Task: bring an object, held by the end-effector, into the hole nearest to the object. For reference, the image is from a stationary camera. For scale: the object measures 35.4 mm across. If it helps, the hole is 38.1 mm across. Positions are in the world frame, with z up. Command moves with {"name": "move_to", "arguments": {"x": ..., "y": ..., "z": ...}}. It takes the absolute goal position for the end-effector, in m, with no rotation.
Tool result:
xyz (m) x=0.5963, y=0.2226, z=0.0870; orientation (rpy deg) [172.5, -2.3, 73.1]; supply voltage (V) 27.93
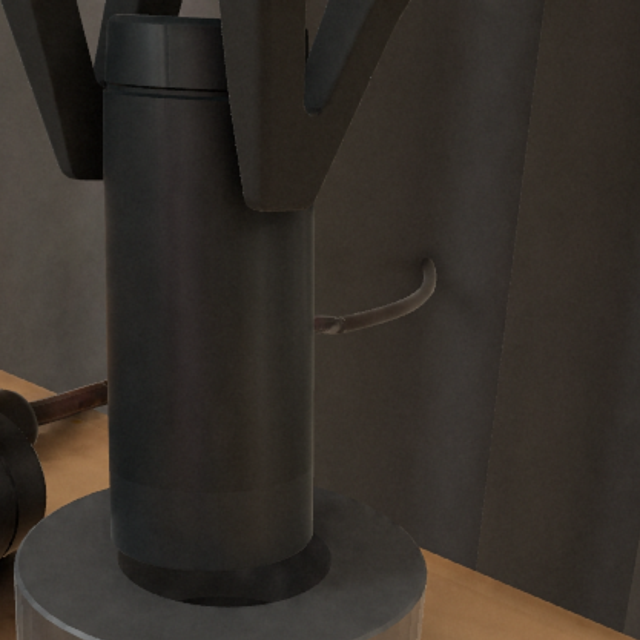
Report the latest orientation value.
[172.5, -2.3, 73.1]
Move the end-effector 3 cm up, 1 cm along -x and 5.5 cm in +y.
{"name": "move_to", "arguments": {"x": 0.5863, "y": 0.2776, "z": 0.1170}}
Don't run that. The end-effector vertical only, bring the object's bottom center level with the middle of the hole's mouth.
{"name": "move_to", "arguments": {"x": 0.5963, "y": 0.2226, "z": 0.0827}}
